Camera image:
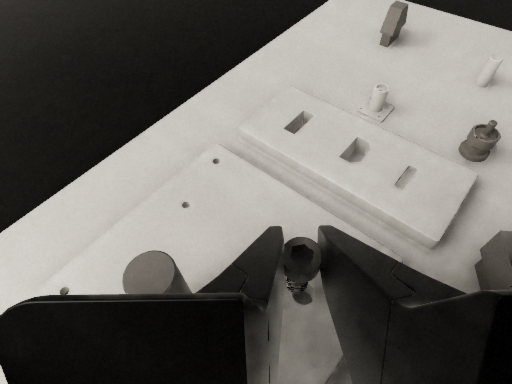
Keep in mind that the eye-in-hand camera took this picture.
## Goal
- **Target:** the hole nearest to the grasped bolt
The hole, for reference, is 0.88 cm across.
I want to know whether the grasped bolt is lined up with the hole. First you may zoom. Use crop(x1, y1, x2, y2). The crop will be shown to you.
crop(250, 230, 350, 330)
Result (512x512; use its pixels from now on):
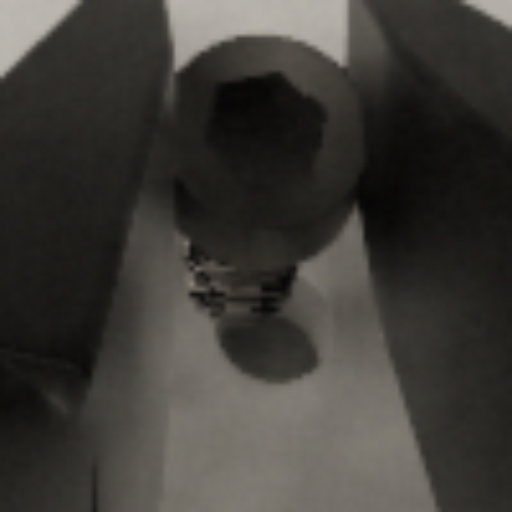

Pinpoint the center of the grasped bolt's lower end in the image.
(236,273)

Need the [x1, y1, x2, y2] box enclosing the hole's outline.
[217, 269, 331, 380]

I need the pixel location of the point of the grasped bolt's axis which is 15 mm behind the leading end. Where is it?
(250,203)

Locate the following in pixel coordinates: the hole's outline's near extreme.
(264,380)

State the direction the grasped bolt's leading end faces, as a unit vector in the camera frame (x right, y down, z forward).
[0.04, 0.54, 0.84]

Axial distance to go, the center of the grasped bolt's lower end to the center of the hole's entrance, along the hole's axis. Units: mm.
9 mm

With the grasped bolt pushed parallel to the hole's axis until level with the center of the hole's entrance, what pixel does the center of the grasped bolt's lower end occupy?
(230,316)

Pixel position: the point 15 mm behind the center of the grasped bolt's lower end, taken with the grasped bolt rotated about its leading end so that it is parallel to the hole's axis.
(249,190)

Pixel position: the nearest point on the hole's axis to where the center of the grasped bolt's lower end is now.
(283,281)

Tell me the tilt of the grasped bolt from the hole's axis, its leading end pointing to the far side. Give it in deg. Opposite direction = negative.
3

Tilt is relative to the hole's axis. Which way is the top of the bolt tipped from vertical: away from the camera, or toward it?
toward

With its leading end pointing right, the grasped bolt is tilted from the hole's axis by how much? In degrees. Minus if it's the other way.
-1

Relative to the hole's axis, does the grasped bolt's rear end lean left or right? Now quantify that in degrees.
1 degree right

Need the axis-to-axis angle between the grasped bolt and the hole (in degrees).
3
